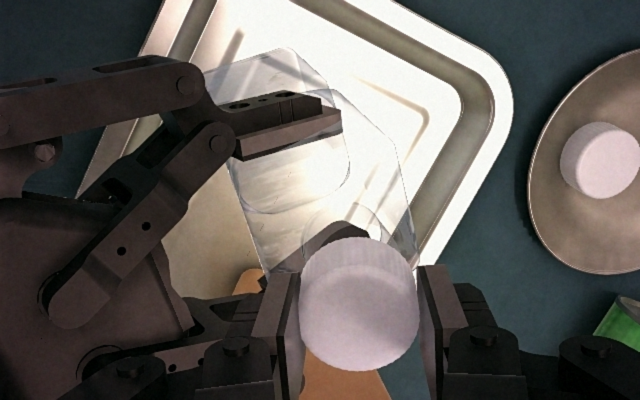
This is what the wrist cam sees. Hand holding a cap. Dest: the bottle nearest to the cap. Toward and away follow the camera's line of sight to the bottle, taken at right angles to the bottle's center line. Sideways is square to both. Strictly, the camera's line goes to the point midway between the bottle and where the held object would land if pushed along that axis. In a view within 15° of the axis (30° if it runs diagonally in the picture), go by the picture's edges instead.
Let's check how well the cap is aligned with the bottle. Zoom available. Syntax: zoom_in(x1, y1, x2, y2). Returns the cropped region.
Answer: zoom_in(230, 150, 470, 390)
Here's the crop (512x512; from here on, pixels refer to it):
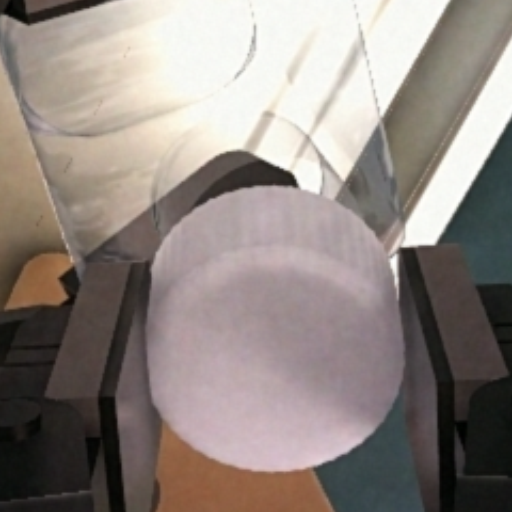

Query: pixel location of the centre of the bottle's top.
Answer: (237, 192)

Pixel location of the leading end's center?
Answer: (271, 295)

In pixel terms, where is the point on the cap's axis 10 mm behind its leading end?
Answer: (272, 340)

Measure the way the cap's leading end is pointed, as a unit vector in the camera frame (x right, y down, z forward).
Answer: [0.04, -0.39, 0.92]

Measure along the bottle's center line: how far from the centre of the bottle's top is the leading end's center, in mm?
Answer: 27.0 mm

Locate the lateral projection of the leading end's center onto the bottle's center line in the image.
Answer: (296, 289)

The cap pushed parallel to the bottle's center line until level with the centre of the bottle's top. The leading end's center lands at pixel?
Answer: (214, 197)

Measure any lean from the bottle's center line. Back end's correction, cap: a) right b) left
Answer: a

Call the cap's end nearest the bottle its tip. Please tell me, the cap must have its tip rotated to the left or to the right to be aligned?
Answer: To the left.

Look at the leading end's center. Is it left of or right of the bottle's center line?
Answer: left

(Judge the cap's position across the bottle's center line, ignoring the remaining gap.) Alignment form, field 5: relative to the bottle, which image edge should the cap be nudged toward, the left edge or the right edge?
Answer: Right edge
